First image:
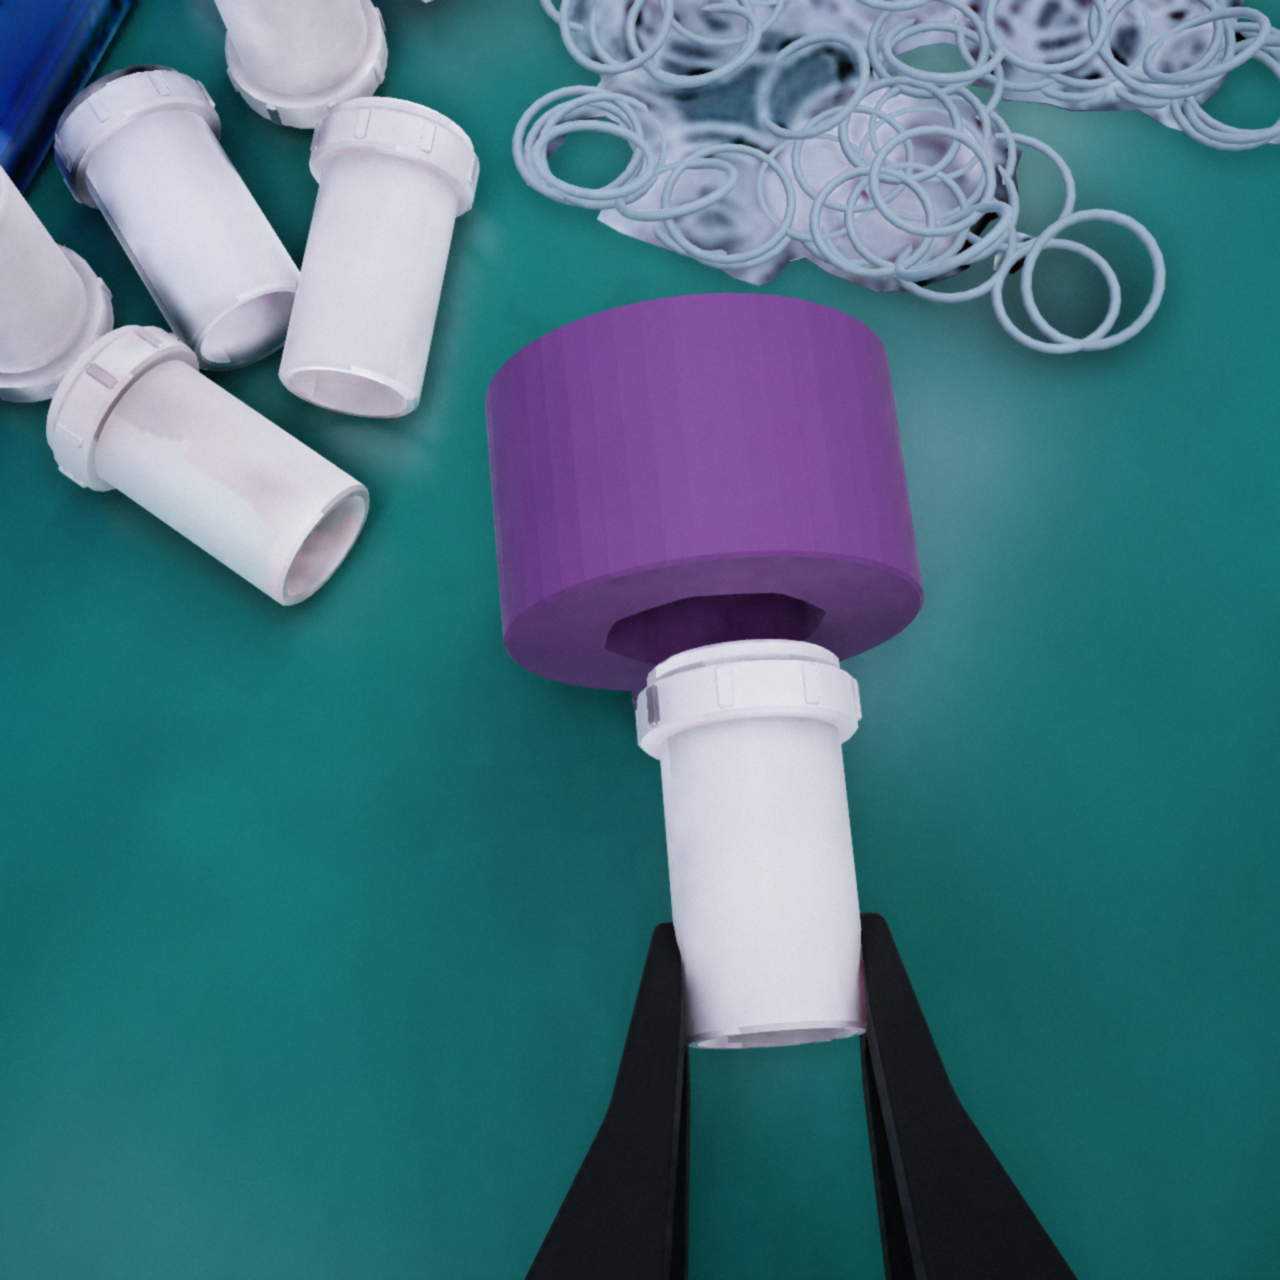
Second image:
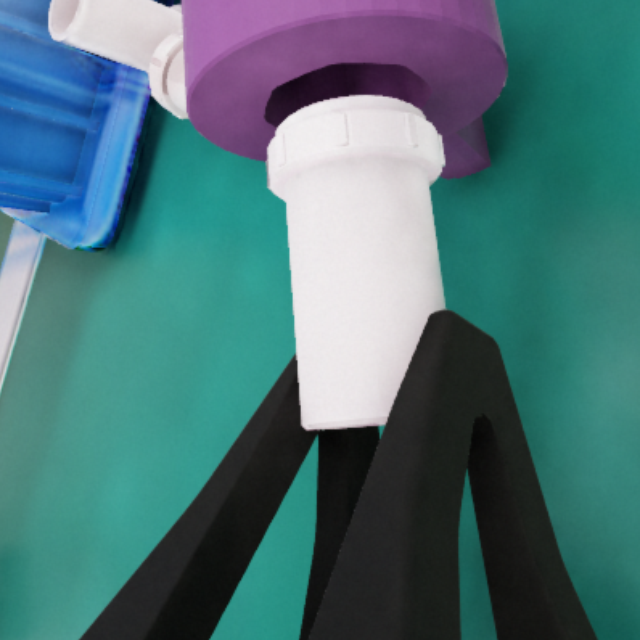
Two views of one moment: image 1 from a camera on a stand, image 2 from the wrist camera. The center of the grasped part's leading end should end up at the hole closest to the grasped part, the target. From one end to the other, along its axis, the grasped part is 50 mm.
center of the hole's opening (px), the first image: (714, 630)
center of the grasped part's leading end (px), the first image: (742, 667)
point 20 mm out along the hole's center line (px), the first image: (729, 767)
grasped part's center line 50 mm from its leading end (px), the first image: (777, 1035)
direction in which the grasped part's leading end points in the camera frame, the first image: [-0.07, -0.95, 0.31]
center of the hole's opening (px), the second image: (347, 105)
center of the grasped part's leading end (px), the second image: (350, 127)
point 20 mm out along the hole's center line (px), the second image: (359, 205)
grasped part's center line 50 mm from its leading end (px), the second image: (380, 421)
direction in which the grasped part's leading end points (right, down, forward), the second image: [-0.08, -0.95, 0.31]
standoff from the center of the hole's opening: 7 mm
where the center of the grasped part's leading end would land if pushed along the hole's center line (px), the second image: (345, 92)
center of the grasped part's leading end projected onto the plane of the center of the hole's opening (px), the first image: (736, 619)
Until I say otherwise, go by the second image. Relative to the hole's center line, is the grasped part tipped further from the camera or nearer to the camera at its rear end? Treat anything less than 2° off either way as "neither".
neither
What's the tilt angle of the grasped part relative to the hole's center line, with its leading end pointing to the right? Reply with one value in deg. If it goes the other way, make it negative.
1
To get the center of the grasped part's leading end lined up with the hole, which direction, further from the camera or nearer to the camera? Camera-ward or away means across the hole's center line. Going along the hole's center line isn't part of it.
further
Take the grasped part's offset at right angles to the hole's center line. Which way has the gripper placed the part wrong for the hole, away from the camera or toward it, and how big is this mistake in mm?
Toward the camera, 5 mm.
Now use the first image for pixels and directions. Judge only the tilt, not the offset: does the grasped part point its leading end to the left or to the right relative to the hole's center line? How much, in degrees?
right, 1°
